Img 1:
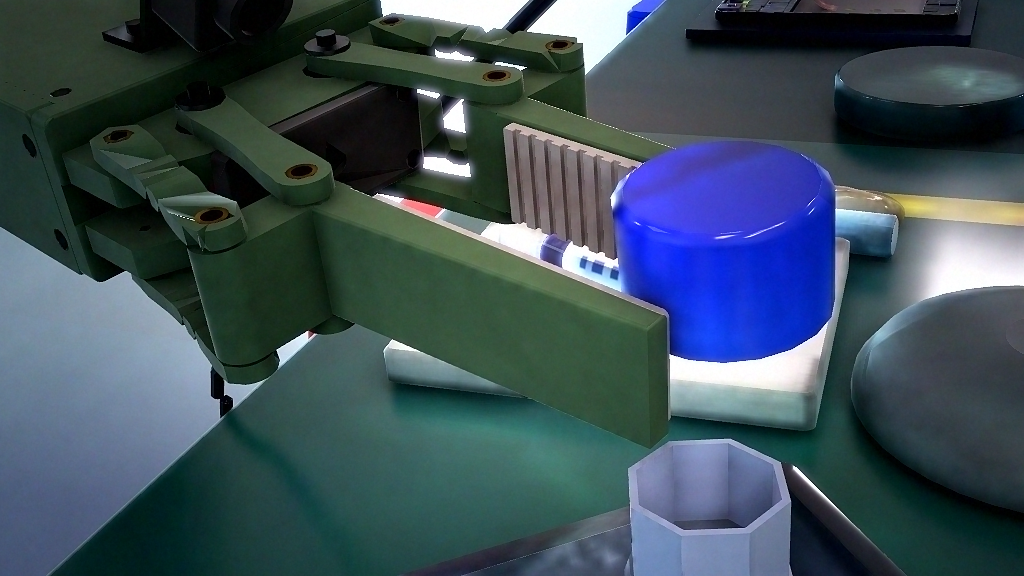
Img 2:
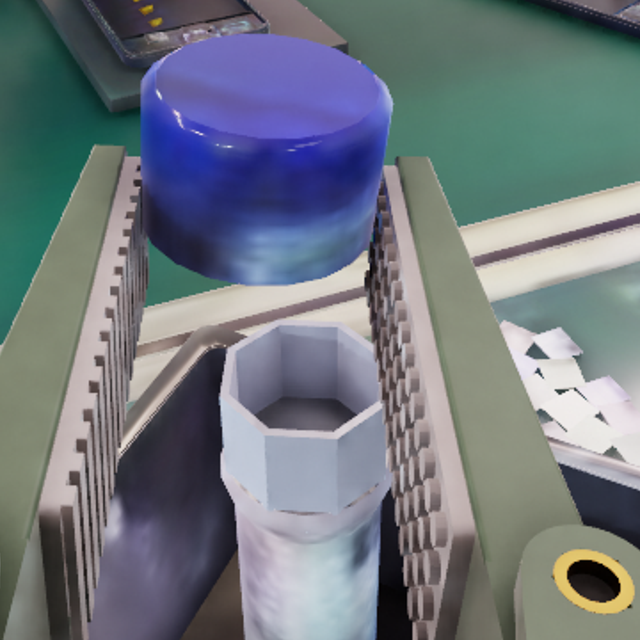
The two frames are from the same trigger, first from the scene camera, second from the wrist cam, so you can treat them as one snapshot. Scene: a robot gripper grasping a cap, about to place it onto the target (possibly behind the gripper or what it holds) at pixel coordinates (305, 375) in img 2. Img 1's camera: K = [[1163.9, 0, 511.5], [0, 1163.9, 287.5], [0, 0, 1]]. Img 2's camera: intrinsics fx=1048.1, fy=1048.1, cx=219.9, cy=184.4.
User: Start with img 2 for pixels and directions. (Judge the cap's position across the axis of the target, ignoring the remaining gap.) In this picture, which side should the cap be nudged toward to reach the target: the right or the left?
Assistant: It should be nudged toward the right.
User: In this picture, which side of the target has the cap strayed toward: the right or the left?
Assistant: It has strayed toward the left.
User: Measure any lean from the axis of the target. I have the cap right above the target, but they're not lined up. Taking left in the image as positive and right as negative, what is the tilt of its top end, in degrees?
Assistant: -6°
